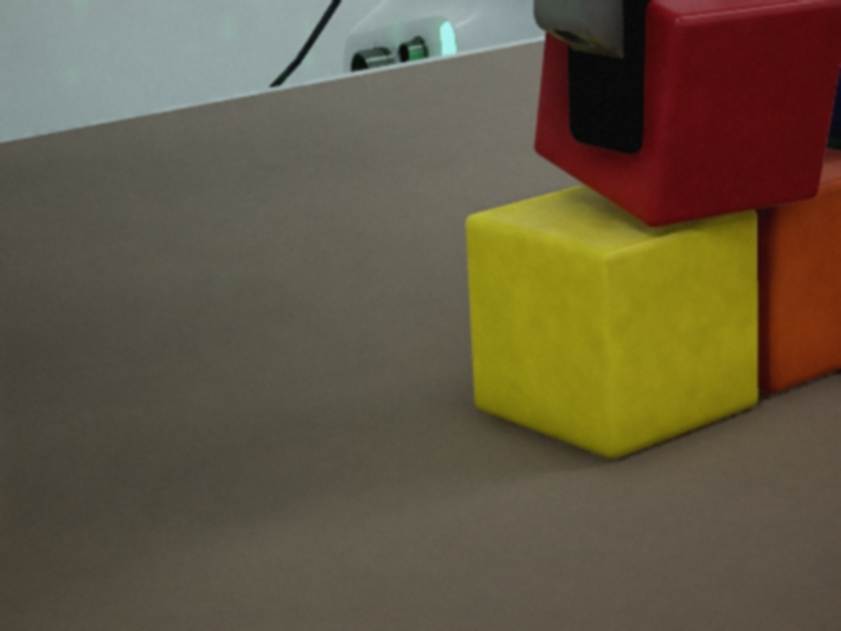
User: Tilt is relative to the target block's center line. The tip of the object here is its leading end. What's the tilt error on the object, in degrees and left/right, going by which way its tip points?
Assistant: 8.0° left
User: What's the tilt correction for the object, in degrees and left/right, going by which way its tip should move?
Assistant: 8.0° right
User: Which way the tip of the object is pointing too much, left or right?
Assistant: It points too much to the left.
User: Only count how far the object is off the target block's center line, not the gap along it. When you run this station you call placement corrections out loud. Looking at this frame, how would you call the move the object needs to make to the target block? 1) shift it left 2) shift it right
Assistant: 1
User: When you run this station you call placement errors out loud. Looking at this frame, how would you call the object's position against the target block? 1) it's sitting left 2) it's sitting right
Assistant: 2
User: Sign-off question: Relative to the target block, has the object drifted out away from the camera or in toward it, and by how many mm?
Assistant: Out away from the camera, 10 mm
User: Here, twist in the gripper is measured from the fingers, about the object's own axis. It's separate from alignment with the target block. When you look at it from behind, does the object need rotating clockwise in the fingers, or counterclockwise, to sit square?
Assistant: counterclockwise
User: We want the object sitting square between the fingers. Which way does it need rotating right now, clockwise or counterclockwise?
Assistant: It needs rotating counterclockwise, by 10.1°.
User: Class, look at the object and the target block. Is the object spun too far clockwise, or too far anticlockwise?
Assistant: clockwise
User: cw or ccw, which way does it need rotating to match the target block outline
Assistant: ccw
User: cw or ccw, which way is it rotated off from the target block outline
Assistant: cw
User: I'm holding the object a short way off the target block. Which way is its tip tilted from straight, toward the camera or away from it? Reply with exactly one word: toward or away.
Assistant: away
